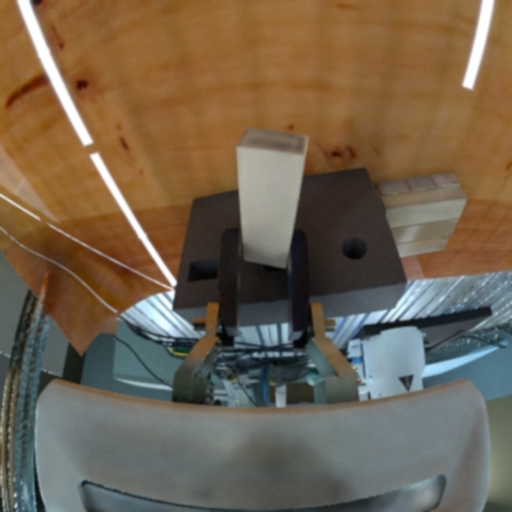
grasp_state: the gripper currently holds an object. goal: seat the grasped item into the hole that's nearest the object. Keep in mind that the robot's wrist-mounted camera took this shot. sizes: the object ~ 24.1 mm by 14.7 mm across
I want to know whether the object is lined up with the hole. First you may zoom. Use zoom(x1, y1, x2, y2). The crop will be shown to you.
zoom(140, 80, 360, 300)
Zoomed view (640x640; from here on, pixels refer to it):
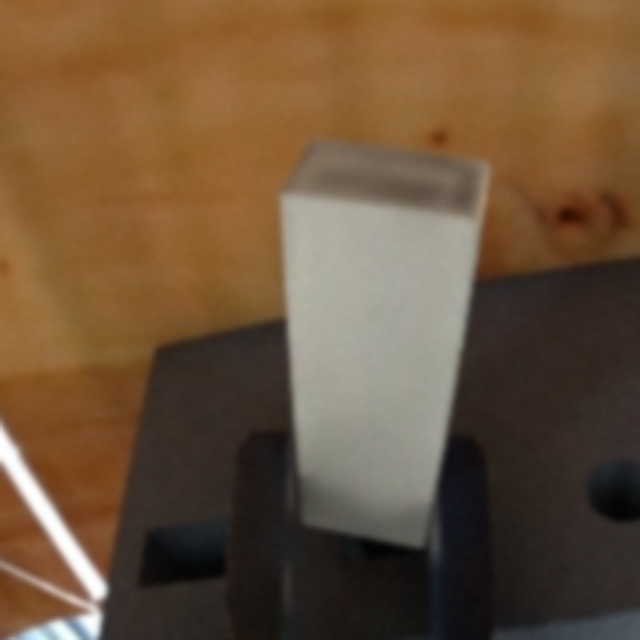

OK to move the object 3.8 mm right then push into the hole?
No. Tilt the object's tail end 14° left and 6° away from the camera, pivoting on its leading end. Twist it 13° counterclockwise, as seen from its tail end. Then make that move, and slide it straight in.

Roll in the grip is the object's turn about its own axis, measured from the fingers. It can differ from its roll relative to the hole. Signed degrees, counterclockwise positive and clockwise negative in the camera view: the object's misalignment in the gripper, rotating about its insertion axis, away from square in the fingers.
-14°

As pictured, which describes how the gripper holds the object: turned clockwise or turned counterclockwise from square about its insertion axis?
It's held turned clockwise from square.

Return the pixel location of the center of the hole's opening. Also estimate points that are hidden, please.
(397, 522)

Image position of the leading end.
(370, 506)

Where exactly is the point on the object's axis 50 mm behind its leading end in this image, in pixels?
(381, 318)

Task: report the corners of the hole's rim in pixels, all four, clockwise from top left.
(339, 500), (454, 483), (460, 546), (338, 563)

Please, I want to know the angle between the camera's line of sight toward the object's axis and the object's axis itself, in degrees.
33°

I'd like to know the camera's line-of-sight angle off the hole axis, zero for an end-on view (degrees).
34°

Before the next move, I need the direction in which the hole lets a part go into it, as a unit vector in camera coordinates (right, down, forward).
[0.27, 0.54, 0.80]

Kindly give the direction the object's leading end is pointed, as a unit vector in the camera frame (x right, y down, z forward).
[0.00, 0.54, 0.84]

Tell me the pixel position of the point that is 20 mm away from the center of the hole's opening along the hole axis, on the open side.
(375, 465)

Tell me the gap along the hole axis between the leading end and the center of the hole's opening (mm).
8.5 mm

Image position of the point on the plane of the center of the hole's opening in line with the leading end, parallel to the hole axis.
(380, 528)
